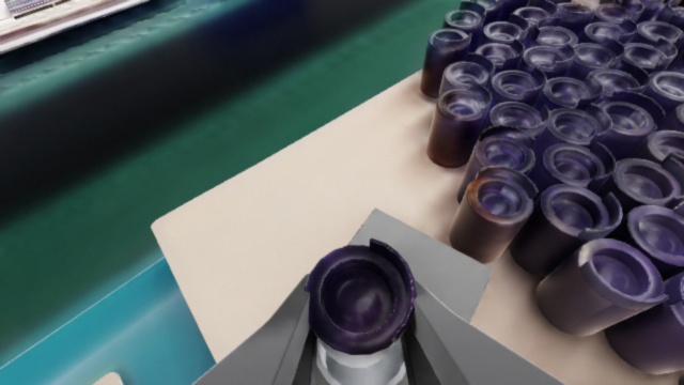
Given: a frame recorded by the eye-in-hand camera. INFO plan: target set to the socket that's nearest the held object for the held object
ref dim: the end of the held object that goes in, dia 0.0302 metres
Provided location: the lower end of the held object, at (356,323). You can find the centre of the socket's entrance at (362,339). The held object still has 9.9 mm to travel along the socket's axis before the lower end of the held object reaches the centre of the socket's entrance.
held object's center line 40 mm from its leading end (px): (357,297)
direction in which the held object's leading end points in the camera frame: [0.03, 0.52, 0.85]
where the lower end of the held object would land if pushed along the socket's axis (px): (357,330)

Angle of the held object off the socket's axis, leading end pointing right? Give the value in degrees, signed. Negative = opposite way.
-2

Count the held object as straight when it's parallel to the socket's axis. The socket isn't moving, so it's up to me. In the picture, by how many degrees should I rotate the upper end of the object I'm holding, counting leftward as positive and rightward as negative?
2°

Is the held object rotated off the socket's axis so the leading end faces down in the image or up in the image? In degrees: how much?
up, 5°

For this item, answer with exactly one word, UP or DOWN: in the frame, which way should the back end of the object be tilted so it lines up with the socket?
UP

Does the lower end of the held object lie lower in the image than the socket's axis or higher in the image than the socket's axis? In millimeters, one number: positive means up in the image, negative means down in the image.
3.7

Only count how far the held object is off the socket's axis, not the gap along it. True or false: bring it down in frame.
True
